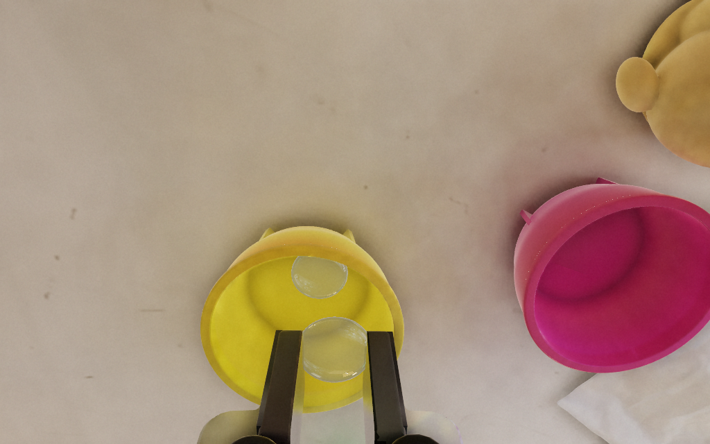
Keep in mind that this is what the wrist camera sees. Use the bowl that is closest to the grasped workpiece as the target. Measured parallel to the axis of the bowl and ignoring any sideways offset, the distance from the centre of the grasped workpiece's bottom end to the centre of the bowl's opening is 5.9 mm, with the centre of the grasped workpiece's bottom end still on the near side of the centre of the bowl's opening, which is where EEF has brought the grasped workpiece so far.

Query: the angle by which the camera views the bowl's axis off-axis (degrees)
37

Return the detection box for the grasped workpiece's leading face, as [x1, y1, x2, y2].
[299, 313, 370, 371]

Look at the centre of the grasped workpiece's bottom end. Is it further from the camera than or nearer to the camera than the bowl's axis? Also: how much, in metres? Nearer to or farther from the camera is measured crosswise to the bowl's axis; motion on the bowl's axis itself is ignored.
0.0029 m nearer

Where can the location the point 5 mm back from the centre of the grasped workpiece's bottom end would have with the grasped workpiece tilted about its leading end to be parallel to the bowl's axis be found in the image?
[334, 355]

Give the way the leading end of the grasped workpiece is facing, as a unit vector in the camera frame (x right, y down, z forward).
[-0.02, -0.40, 0.91]

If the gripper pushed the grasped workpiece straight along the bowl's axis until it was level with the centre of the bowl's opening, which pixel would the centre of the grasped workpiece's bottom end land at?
[334, 330]

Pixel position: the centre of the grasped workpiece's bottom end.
[334, 343]

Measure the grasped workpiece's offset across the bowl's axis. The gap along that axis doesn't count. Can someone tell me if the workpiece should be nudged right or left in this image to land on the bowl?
It should be nudged left.

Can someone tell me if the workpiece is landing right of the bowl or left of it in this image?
It's landing right of it.

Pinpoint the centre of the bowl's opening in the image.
[302, 337]

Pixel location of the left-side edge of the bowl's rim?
[209, 334]
